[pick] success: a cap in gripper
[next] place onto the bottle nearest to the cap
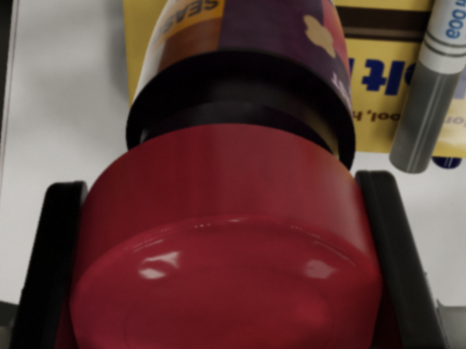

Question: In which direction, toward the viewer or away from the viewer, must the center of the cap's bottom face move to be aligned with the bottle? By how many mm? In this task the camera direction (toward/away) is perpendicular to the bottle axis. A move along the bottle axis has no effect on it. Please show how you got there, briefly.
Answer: Leading end at [224, 229], bottle at [236, 184]
Gap along the axis ≈ 19.4 mm
Pushed straight on, it lands at [232, 157]
Its miss has a component of 26.1 px toward the viewer
Scale that way ≈ 3.68 px/mm
Offset = 26.1 / 3.68 = 7.1 mm
Final answer: 7.1 mm away
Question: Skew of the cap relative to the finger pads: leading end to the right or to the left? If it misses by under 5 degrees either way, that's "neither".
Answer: neither
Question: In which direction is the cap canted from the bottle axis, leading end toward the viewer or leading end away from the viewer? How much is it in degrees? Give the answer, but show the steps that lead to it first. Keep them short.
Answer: Leading end at [224, 229]
20 mm back along its center line: [229, 327]
If it were straight, that would be at [213, 325]
The difference has a component of 1.0 px away from the viewer
At about 3.88 px/mm, that's 1.0 / 3.88 = 0.3 mm
Its back end leans asin(0.3 / 20) = 1° that way, so its leading end points toward the viewer
Final answer: 1 degree toward
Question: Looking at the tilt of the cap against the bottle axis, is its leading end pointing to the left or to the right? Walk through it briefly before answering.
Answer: Leading end at [224, 229]
20 mm back along its center line: [229, 327]
If it were straight, that would be at [213, 325]
The difference has a component of 15.7 px to the right
At about 6.49 px/mm, that's 15.7 / 6.49 = 2.4 mm
Its back end leans asin(2.4 / 20) = 7° that way, so its leading end points to the left
Final answer: Left
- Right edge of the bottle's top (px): [339, 194]
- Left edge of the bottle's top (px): [132, 173]
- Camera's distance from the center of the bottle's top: 14.4 cm
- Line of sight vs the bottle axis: 44 degrees
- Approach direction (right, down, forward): [0.06, -0.63, 0.78]
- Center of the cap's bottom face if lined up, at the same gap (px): [229, 257]
